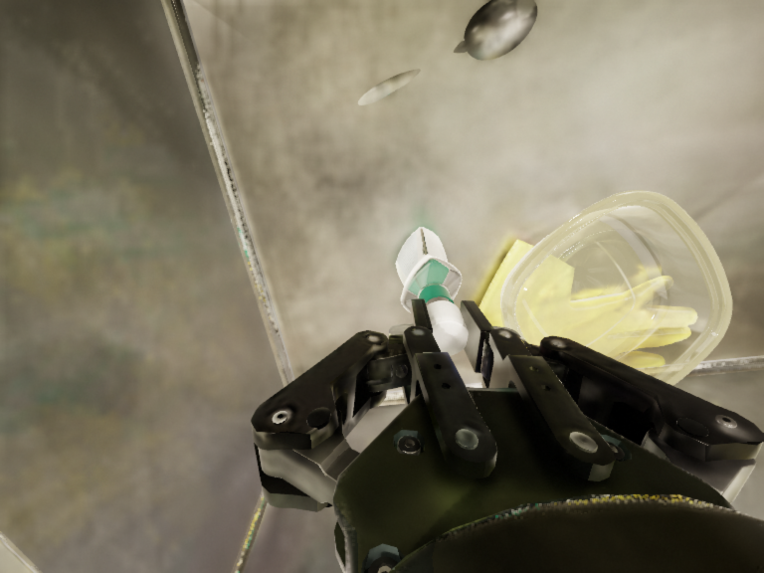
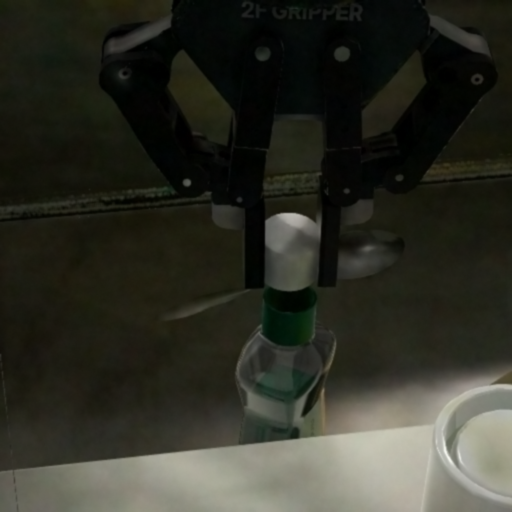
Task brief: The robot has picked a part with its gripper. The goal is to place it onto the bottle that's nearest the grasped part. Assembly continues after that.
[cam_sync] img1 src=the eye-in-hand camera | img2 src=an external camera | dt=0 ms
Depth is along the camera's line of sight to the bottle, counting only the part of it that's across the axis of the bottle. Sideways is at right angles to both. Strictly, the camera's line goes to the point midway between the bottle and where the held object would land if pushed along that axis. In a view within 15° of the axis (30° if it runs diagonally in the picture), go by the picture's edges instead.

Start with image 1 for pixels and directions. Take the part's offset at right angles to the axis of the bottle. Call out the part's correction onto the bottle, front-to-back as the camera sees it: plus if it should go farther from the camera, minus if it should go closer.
+2.3 mm

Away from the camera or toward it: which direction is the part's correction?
Away from the camera.

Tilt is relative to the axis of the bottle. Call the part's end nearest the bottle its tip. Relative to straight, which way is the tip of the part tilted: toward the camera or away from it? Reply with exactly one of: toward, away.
toward
